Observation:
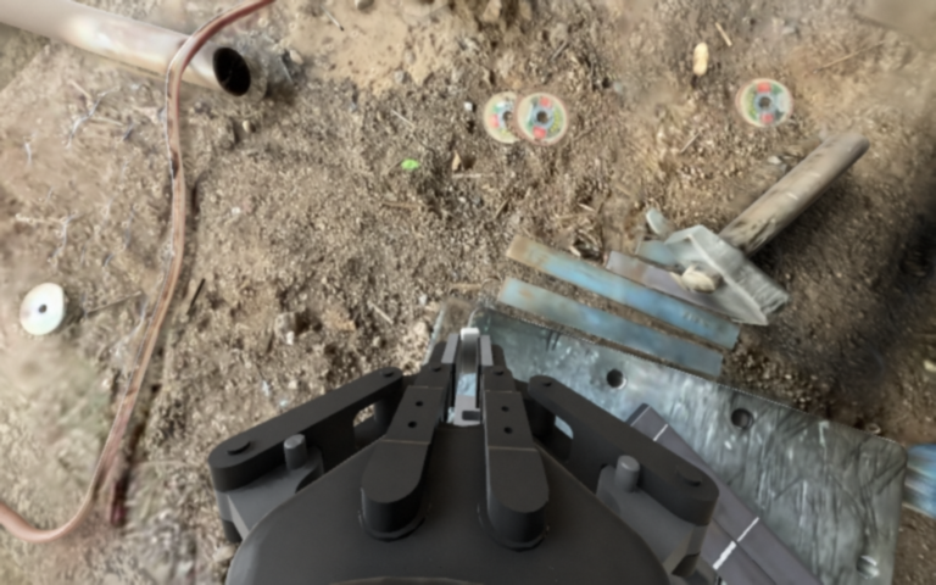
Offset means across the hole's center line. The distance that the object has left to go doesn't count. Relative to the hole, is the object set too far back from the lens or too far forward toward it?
Too far back from the lens, 8 mm.
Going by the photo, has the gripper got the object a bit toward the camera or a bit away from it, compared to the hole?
A bit away from the camera, 8 mm.
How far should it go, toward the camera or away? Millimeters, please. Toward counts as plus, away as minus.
+8 mm
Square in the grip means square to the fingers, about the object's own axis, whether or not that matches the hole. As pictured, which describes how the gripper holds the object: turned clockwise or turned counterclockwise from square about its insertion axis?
It's held turned counterclockwise from square.
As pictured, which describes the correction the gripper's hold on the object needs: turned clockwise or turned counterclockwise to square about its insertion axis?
It needs to be turned clockwise.
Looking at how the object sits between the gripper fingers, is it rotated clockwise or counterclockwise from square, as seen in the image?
Counterclockwise
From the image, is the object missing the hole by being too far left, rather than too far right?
Yes
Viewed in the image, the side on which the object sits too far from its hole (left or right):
Left
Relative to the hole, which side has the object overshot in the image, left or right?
Left
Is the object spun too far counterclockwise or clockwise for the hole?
Counterclockwise
